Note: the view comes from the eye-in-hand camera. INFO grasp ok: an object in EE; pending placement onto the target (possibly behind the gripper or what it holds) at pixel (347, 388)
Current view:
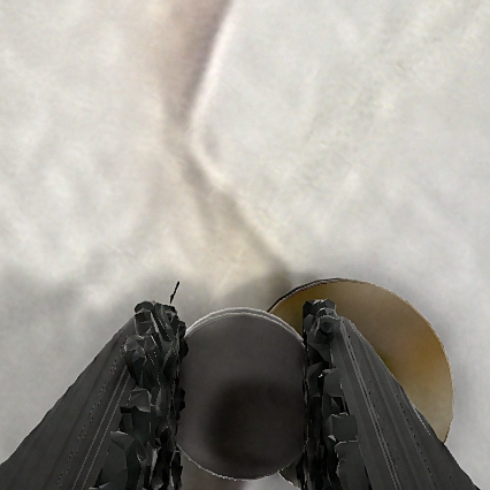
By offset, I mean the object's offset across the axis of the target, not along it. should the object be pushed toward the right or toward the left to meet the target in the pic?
toward the right
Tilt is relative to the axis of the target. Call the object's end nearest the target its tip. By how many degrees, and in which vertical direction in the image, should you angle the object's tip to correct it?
7° down
